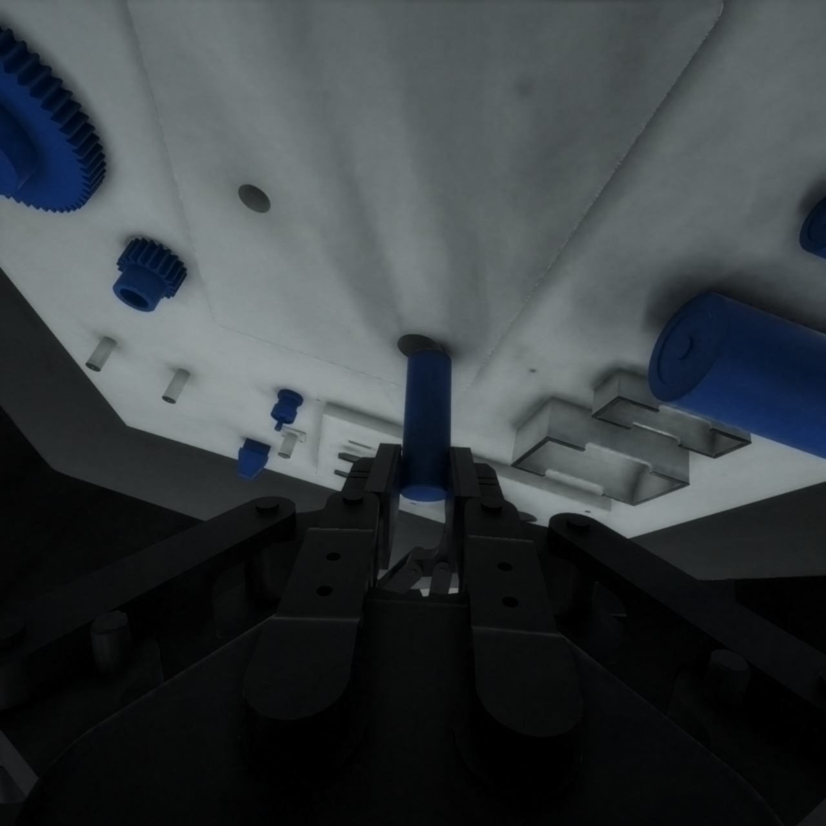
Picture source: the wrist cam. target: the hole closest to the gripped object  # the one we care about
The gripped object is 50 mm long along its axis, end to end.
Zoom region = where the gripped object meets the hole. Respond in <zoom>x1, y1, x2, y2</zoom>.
<zoom>310, 240, 550, 480</zoom>
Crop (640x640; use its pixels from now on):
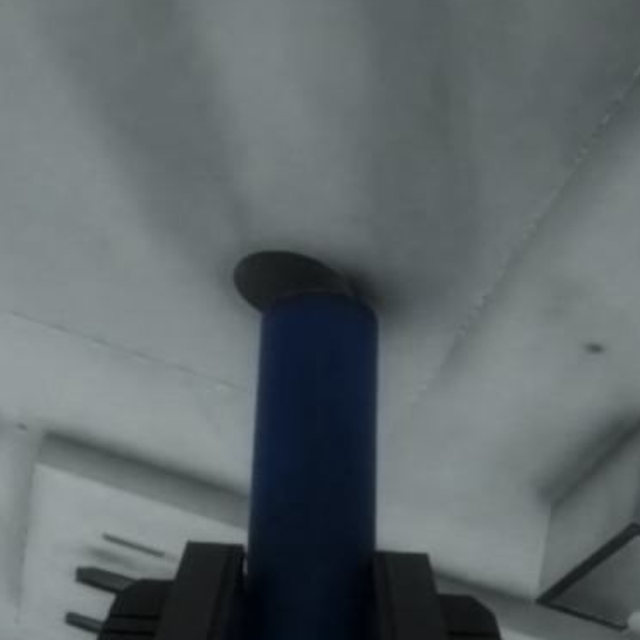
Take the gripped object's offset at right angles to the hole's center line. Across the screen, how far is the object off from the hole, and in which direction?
4.7 mm to the right
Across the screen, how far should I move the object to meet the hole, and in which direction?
4.7 mm to the left
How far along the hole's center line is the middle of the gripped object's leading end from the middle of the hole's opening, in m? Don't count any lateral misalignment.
0.0041 m
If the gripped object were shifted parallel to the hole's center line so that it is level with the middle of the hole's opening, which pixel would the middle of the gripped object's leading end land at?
(326, 297)
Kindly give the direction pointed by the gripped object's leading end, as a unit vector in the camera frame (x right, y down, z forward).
[0.05, -0.88, 0.46]
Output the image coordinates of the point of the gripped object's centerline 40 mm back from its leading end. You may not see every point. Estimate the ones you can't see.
(307, 596)
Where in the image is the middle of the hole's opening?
(292, 290)
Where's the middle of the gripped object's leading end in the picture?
(319, 321)
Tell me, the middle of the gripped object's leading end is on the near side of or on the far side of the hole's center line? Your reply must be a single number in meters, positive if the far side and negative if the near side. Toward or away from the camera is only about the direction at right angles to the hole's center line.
-0.0008
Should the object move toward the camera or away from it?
away
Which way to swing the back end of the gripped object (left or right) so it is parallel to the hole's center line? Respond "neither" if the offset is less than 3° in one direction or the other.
Left
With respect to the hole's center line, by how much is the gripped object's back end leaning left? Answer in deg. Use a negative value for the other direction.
-11
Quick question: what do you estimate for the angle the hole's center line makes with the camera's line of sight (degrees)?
56°
